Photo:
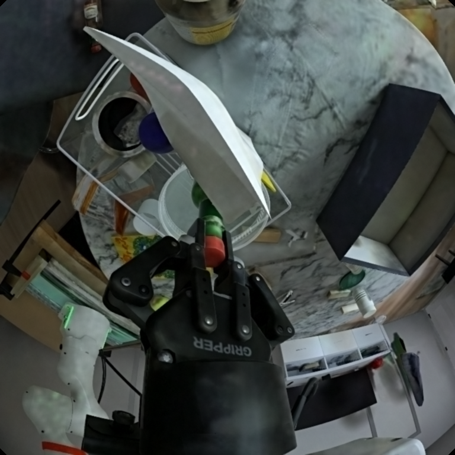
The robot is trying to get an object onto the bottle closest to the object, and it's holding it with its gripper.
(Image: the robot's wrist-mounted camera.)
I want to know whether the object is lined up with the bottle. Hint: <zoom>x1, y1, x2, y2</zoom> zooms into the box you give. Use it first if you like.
<zoom>150, 200, 250, 300</zoom>
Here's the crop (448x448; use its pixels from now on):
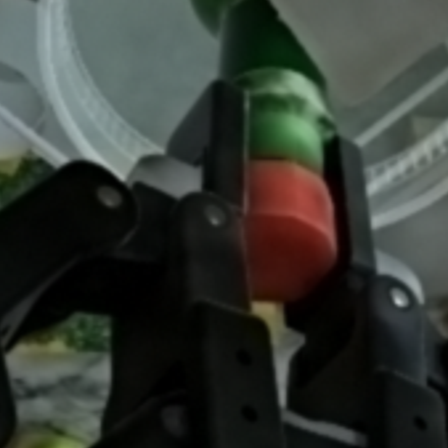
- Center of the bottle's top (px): (270, 197)
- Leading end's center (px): (269, 205)
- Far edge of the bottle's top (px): (270, 236)
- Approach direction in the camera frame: [-0.06, -0.61, 0.79]
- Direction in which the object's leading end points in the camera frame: [-0.07, -0.61, 0.79]
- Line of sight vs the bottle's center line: 42°
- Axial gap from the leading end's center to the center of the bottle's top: 4.1 mm
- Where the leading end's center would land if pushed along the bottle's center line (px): (269, 191)
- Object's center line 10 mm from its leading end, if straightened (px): (269, 243)

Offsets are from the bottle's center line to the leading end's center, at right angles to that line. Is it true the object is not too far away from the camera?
Yes

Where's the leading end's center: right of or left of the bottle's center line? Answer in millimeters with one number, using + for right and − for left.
-0.3
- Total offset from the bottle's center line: 1.6 mm
